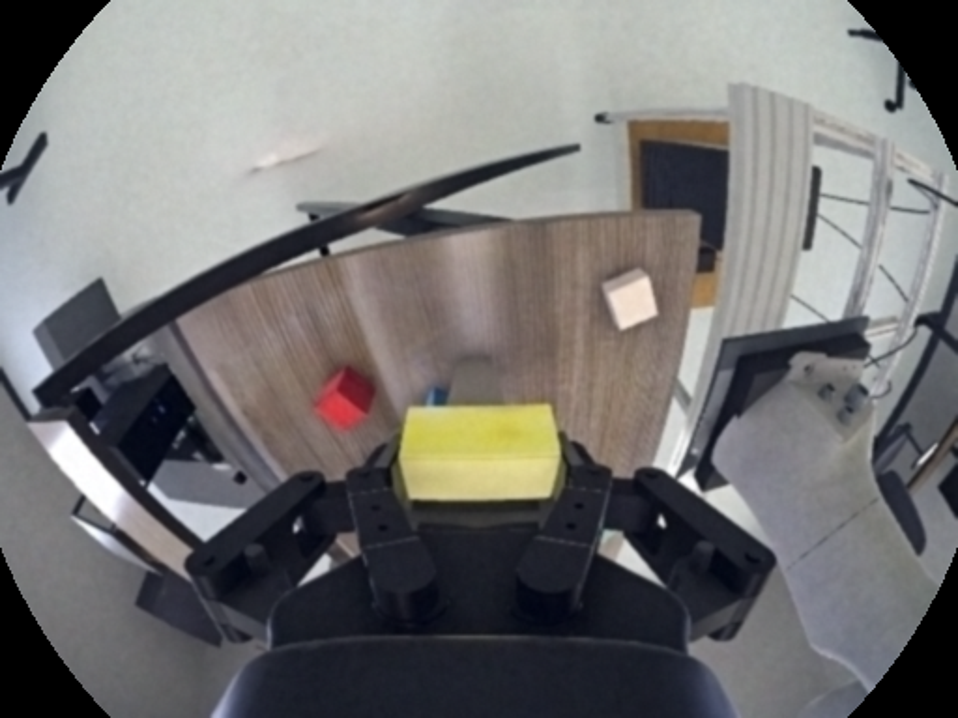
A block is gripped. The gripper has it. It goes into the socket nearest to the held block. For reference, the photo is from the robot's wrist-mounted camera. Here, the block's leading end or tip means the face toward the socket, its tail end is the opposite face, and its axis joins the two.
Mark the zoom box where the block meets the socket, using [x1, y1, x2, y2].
[330, 310, 610, 590]
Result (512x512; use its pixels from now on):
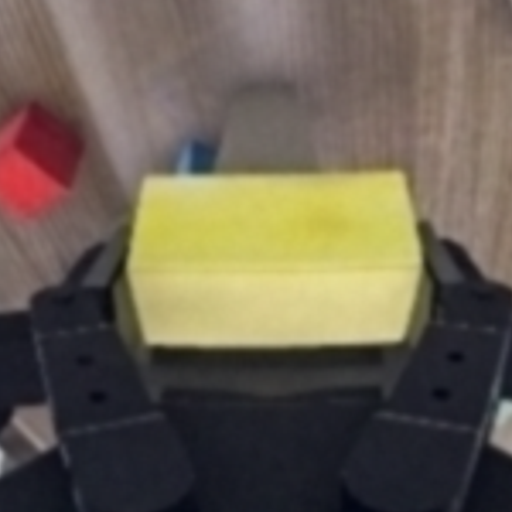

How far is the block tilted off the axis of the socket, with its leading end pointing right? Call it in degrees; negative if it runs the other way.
2

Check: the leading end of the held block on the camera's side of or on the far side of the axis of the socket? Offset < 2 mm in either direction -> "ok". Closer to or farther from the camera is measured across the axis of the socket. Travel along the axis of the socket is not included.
Camera's side

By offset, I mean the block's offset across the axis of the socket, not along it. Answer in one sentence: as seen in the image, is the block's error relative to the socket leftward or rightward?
Its error is rightward.

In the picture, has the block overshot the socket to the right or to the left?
It has overshot to the right.
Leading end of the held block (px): (273, 299)
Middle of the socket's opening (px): (267, 312)
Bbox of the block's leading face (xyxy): [145, 252, 403, 347]
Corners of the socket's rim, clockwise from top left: (151, 260), (382, 260), (399, 364), (135, 364)
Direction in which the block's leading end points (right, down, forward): [0.02, 0.82, 0.57]
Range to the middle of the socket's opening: 17.0 cm
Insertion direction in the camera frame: [-0.01, 0.82, 0.58]
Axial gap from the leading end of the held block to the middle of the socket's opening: 1.00 cm
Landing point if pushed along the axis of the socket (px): (273, 322)
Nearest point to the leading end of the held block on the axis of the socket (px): (267, 289)
